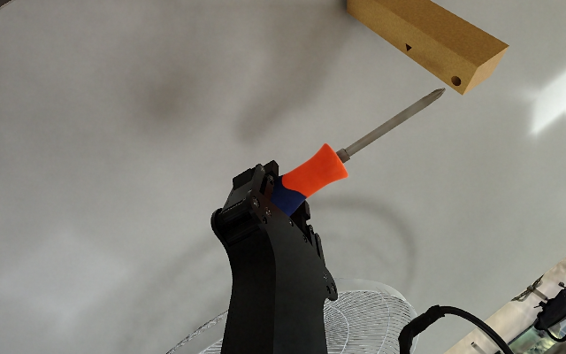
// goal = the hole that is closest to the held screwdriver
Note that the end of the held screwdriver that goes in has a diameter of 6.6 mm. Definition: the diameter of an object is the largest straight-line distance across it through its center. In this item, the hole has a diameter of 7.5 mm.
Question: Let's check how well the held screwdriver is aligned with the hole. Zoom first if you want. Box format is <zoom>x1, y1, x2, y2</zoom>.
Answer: <zoom>380, 30, 480, 130</zoom>
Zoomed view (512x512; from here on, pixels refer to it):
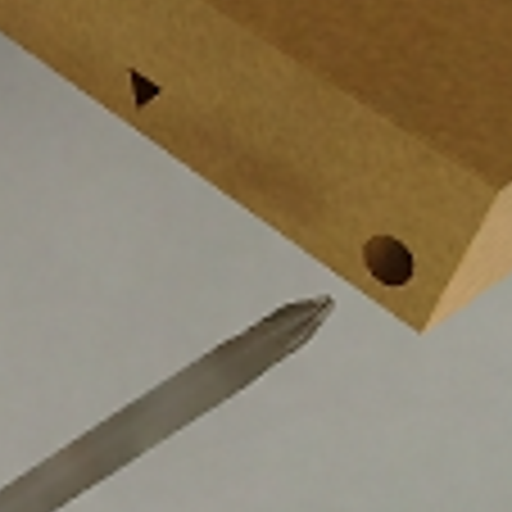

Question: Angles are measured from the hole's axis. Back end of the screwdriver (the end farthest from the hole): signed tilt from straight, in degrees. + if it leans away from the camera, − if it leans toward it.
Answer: 16°

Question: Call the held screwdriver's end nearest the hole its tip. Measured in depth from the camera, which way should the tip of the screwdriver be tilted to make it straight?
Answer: Away from the camera

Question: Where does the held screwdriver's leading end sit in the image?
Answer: (331, 301)

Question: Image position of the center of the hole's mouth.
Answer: (388, 260)

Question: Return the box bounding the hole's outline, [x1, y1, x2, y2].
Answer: [363, 234, 414, 286]

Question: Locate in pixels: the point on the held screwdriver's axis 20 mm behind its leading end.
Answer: (190, 393)

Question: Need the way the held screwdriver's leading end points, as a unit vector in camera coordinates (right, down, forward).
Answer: [0.81, -0.55, -0.19]

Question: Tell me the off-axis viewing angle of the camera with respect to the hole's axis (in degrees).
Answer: 51°

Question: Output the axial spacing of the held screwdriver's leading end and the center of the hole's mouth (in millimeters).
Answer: 10.0 mm

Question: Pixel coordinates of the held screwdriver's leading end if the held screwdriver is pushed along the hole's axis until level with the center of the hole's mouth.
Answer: (391, 259)
